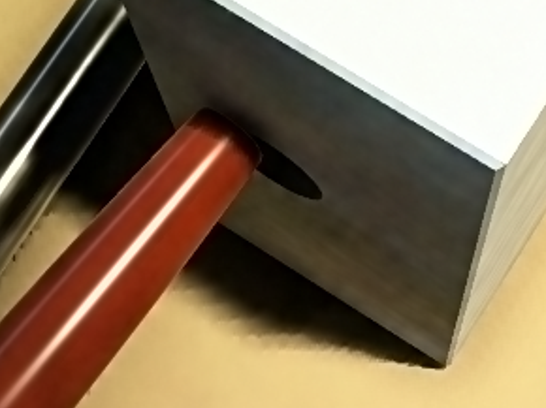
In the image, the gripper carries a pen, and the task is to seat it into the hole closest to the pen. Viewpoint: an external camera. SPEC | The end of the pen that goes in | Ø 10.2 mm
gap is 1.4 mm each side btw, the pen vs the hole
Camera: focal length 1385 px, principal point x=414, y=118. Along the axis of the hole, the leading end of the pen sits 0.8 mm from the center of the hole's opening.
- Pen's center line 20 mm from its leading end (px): x=97, y=293
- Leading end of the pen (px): x=234, y=130
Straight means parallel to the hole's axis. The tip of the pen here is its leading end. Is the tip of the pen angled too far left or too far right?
Too far right
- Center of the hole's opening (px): x=268, y=162
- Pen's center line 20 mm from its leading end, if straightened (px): x=109, y=301
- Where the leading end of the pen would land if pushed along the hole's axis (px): x=238, y=123
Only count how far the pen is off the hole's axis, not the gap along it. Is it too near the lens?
Yes
